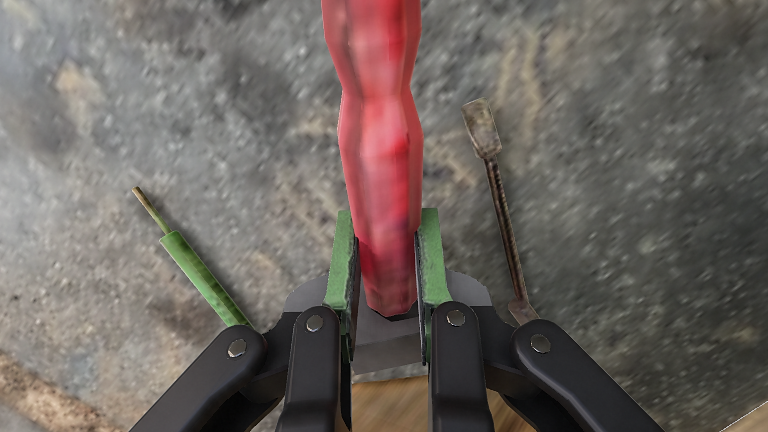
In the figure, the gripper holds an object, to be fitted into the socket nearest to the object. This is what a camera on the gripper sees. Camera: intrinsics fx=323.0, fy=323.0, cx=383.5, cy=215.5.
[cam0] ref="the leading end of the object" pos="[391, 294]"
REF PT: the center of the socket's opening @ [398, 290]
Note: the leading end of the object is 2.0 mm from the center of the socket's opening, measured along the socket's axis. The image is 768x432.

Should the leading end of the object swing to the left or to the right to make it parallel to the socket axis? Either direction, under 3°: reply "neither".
neither

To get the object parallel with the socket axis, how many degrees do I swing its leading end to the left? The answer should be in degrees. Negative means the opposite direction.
-0.8

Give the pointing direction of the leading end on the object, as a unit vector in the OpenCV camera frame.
[0.07, 0.72, 0.69]

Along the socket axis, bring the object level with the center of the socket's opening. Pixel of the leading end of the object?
[392, 297]

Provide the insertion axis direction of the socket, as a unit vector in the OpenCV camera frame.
[0.08, 0.69, 0.72]

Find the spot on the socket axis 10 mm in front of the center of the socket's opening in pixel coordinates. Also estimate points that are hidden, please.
[397, 278]

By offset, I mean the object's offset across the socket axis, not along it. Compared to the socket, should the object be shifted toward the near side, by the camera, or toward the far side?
Toward the far side, 2.9 mm.

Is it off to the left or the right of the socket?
left

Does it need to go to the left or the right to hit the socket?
right

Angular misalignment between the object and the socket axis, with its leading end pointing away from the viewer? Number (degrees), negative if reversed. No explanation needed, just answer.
-2.3

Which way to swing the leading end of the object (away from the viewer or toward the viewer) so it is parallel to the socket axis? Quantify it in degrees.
away, 2.3°
